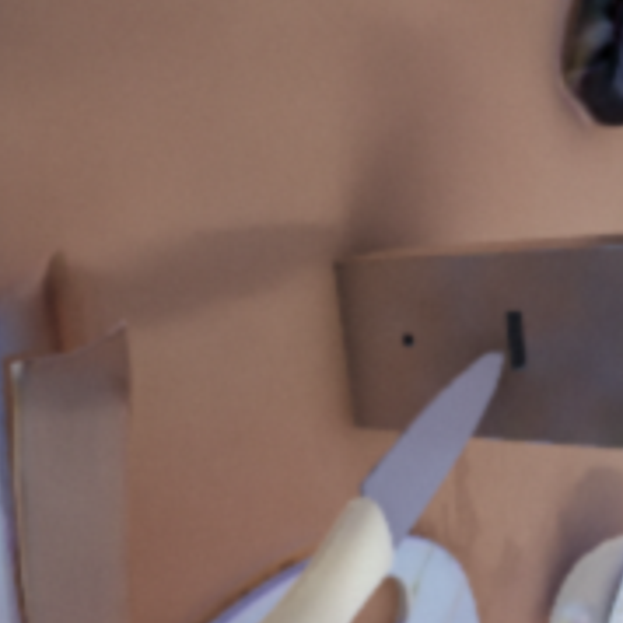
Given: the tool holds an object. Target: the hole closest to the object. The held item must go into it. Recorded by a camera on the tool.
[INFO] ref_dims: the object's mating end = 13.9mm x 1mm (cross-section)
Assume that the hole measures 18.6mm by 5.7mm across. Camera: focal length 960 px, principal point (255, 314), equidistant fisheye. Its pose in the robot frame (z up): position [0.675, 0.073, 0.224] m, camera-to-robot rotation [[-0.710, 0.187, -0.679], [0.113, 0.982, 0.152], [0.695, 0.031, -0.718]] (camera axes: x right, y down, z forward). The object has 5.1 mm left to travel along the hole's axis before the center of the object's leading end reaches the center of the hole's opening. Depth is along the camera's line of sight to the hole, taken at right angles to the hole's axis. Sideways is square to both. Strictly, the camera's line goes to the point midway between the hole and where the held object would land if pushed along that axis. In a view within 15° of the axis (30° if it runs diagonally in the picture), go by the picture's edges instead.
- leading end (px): (501, 355)
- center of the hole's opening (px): (516, 341)
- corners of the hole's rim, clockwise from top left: (505, 311), (521, 311), (527, 371), (511, 370)
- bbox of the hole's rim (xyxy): [505, 311, 527, 371]
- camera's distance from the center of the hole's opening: 29.7 cm
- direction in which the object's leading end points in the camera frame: [0.49, -0.34, 0.80]
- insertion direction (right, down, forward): [0.71, -0.19, 0.68]
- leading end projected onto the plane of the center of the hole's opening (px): (510, 351)
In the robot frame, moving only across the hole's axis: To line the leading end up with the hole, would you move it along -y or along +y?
-y
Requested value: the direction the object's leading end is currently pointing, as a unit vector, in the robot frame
[-0.96, -0.16, -0.24]
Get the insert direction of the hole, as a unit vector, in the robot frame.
[-1.00, 0.00, 0.00]
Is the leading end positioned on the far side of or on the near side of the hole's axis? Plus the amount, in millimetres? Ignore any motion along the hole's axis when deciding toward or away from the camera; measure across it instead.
3.5 mm to the far side
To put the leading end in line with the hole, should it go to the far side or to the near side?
near side
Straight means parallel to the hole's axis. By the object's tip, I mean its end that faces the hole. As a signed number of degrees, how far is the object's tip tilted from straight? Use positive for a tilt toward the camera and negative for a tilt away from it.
-9.8°
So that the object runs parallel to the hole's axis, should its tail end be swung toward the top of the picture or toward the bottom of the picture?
up
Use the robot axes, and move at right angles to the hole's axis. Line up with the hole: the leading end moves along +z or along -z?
+z
